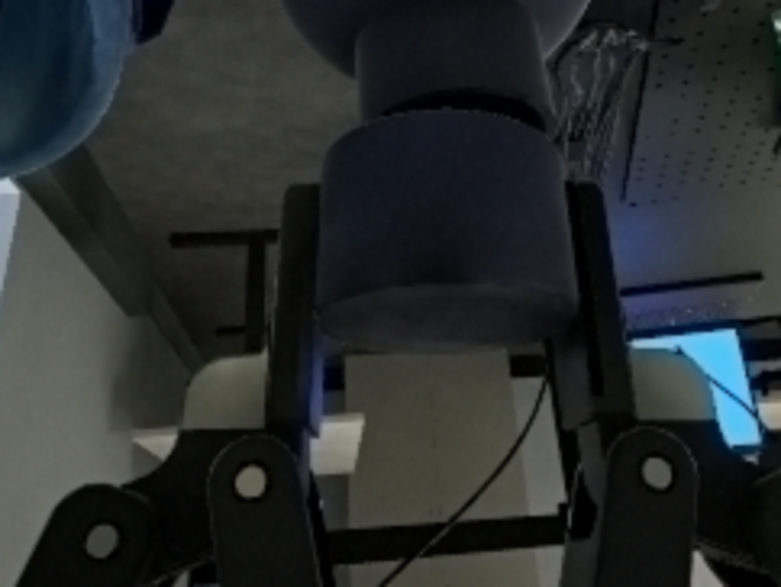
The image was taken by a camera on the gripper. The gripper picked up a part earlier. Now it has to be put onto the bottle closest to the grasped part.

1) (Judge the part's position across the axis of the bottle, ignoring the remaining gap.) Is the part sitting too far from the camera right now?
No

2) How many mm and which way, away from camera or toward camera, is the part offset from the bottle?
3.7 mm toward the camera.

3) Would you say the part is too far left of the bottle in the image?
Yes

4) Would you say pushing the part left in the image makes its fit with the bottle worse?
Yes

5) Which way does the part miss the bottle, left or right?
left

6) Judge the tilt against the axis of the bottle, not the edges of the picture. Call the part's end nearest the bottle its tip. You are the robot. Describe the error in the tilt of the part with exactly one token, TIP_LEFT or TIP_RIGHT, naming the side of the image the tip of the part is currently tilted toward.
TIP_RIGHT

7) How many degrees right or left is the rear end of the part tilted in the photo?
4° left.

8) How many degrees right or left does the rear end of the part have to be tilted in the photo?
4° right.
